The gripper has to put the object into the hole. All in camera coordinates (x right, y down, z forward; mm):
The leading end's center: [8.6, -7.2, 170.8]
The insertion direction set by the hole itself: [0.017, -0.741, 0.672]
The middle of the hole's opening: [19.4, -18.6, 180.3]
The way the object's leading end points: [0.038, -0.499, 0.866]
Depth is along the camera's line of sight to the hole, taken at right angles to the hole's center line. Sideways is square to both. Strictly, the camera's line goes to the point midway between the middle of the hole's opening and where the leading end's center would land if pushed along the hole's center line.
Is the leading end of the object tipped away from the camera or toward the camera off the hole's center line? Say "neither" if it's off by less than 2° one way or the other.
away
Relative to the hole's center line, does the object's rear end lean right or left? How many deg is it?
0°
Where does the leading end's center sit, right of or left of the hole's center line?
left
